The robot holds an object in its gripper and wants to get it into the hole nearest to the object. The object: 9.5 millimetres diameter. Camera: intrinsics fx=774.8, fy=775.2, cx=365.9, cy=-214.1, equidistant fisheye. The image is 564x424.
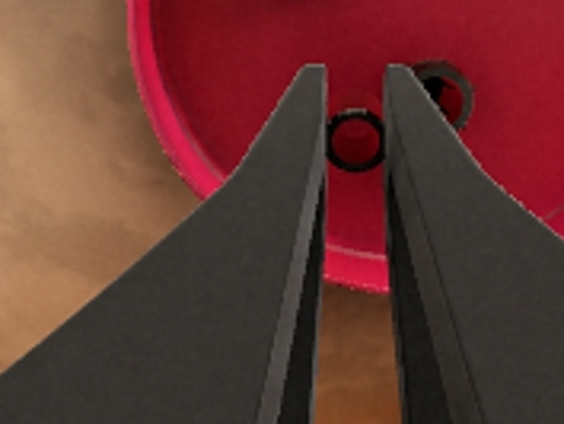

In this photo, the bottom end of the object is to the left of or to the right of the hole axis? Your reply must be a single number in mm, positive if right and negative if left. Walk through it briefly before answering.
Leading end at x=354, y=118, hole at x=436, y=103
Gap along the axis ≈ 19.5 mm
Pushed straight in, it lands at x=343, y=96
Its miss has a component of 93.4 px left
Scale that way ≈ 5.4 px/mm
Offset = 93.4 / 5.4 = 17.3 mm
Answer: -17.3
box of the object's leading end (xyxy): [324, 89, 385, 146]
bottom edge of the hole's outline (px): x=436, y=129
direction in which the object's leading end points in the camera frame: [-0.02, 0.20, 0.98]
